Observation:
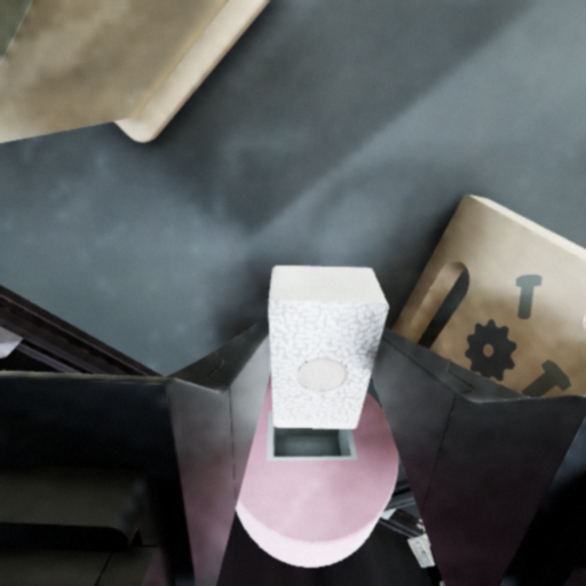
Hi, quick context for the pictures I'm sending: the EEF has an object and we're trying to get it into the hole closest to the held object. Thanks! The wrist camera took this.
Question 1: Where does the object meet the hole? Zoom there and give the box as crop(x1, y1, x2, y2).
crop(170, 220, 490, 540)
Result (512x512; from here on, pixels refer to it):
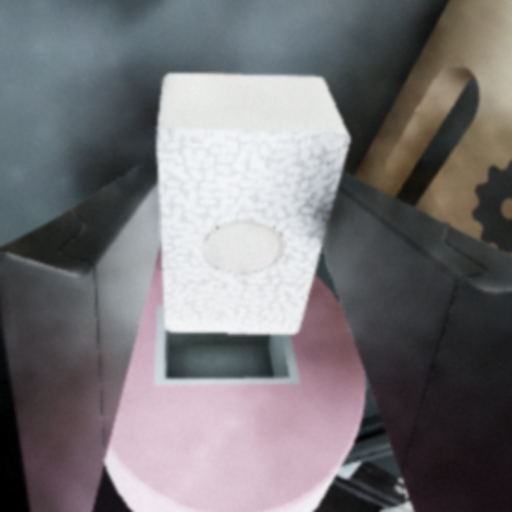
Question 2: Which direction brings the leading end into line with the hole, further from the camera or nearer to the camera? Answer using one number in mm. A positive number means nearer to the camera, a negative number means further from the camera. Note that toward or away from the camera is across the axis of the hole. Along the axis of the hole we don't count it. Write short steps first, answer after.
Leading end at (229, 299), hole at (224, 341)
Gap along the axis ≈ 19.6 mm
Pushed straight in, it lands at (225, 334)
Its miss has a component of 7.1 px further from the camera
Scale that way ≈ 3.08 px/mm
Offset = 7.1 / 3.08 = 2.3 mm
So: 2.3
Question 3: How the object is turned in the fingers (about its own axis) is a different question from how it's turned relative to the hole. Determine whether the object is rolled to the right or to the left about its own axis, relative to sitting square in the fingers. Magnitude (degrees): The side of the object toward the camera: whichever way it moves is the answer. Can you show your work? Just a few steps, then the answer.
Across its leading end, its midline runs from (167, 297) to (291, 300)
Square in the fingers, that would run from (167, 297) to (291, 301)
So it's rolled about 1° to the right
So: right, 1°
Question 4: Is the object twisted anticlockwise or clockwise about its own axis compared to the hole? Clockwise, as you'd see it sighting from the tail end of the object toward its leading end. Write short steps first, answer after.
Across its leading end, its midline runs from (167, 297) to (291, 300)
Matched to the hole, that would run from (166, 299) to (290, 298)
So it's rolled about 2° clockwise
So: clockwise
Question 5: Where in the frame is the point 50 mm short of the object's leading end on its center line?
(242, 172)
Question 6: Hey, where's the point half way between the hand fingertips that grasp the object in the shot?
(234, 185)
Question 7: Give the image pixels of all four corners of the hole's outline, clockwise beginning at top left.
(165, 310), (277, 309), (289, 377), (162, 379)
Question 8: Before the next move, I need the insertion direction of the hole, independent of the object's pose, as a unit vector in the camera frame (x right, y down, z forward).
[-0.02, 0.81, 0.58]
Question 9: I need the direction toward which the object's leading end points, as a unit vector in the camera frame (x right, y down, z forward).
[-0.02, 0.81, 0.58]
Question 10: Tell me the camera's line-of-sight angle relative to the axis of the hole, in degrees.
28°
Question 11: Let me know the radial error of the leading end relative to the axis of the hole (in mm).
2.3 mm
